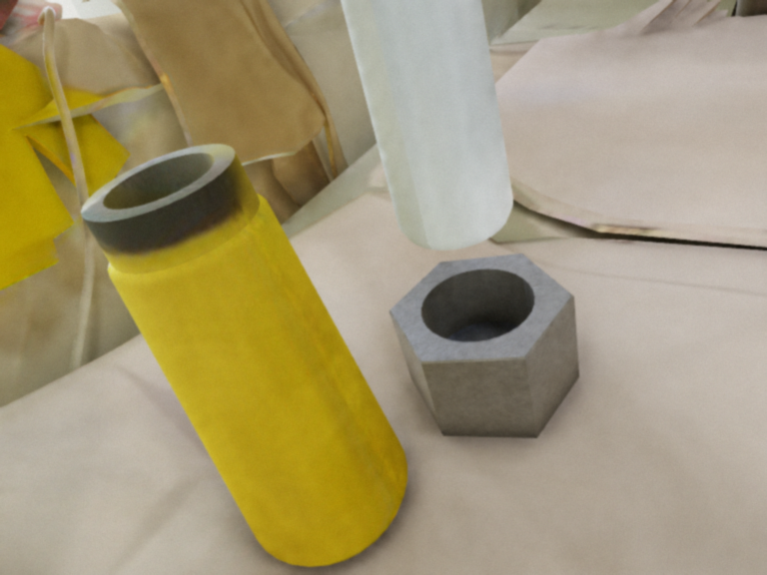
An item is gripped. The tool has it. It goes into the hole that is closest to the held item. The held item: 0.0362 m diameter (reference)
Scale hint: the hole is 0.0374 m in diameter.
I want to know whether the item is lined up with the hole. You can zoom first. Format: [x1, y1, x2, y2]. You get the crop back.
[190, 0, 650, 460]
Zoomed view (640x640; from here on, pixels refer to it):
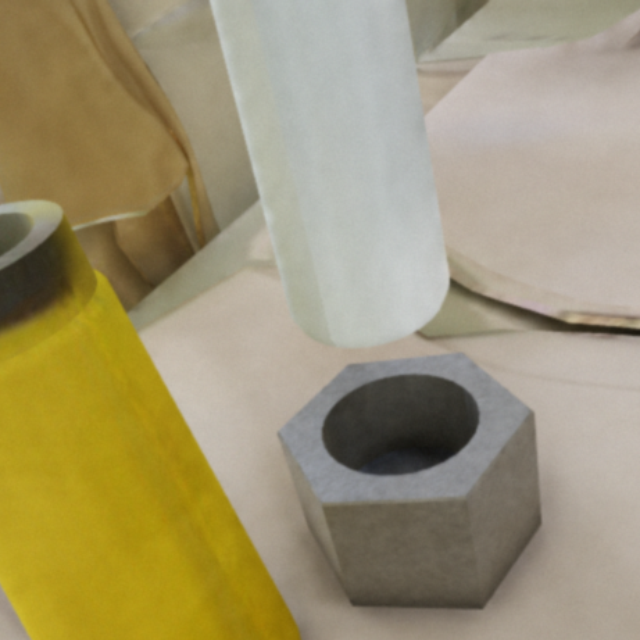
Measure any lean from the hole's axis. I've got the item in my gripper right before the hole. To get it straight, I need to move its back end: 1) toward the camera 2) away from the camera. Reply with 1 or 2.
2
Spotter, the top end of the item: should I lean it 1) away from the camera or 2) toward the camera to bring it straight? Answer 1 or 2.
1
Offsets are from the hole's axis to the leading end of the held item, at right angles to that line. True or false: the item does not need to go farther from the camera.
True
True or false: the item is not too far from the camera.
False
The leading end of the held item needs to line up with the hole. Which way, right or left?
Right
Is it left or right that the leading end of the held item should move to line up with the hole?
Right
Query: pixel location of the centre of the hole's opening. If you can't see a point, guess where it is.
(398,420)
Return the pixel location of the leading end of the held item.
(369,303)
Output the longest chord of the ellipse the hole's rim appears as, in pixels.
159
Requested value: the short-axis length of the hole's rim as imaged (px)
99
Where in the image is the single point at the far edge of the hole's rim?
(389,376)
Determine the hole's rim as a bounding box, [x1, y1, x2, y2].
[321, 374, 479, 475]
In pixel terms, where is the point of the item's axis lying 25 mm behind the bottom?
(348,203)
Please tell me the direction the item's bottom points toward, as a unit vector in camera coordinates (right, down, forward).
[0.26, 0.74, 0.62]
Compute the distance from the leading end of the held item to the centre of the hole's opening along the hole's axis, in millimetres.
28
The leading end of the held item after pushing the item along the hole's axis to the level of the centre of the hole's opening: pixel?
(389,399)
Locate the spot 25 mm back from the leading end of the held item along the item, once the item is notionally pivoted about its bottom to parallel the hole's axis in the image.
(348,200)
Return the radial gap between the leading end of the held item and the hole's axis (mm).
9
